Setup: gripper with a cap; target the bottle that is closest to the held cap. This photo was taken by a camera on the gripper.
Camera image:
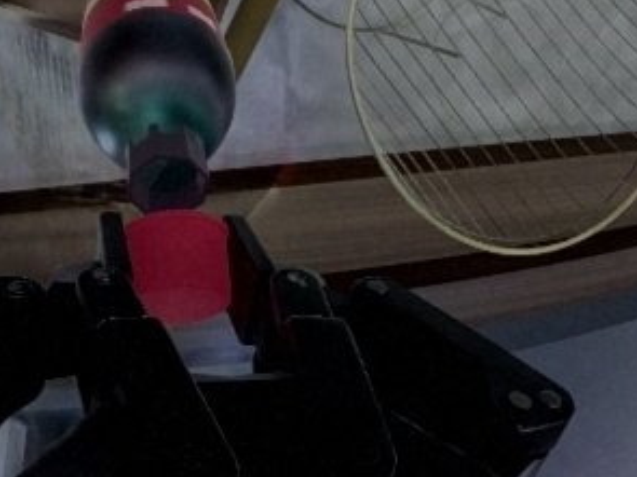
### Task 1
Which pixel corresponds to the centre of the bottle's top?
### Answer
(167, 188)
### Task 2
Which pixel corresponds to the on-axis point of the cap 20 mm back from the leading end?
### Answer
(177, 304)
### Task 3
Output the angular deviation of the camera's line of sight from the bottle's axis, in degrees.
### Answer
39°
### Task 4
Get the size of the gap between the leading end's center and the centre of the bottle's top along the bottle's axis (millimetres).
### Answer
17.1 mm
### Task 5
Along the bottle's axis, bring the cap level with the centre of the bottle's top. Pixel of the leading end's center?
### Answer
(168, 201)
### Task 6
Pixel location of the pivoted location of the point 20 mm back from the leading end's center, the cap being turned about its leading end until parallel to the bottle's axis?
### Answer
(178, 292)
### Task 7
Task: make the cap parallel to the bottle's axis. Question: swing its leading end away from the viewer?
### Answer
Yes
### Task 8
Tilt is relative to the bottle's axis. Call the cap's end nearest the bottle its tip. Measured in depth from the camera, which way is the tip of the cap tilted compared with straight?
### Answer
Toward the camera
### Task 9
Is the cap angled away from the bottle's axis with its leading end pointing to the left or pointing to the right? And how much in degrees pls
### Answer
Right, 2°
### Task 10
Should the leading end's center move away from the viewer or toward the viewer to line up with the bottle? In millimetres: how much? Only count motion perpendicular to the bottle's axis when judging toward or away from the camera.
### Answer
Toward, 4.9 mm
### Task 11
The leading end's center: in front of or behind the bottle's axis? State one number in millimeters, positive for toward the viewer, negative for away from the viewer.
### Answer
-4.9
